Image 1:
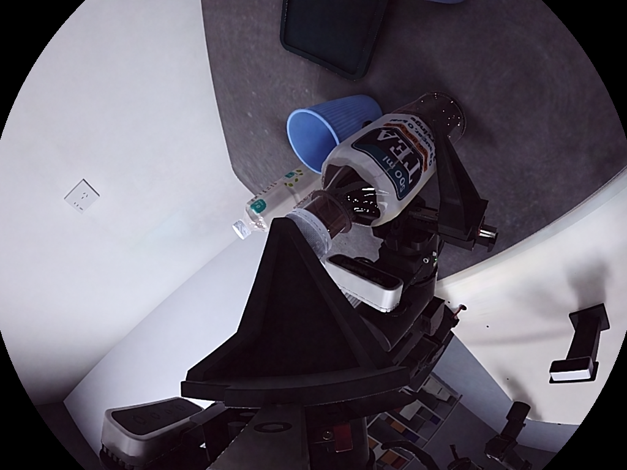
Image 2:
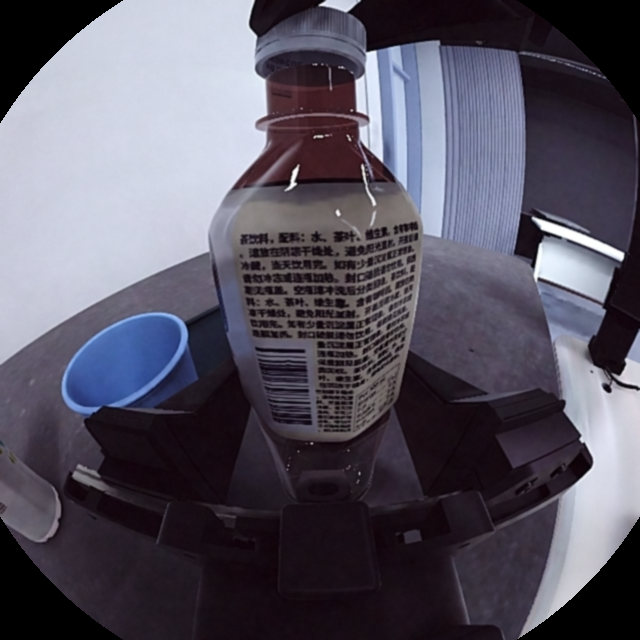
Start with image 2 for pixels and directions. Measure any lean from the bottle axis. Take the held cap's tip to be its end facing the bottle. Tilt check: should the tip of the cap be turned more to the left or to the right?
right

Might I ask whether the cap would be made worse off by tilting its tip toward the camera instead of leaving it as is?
Yes
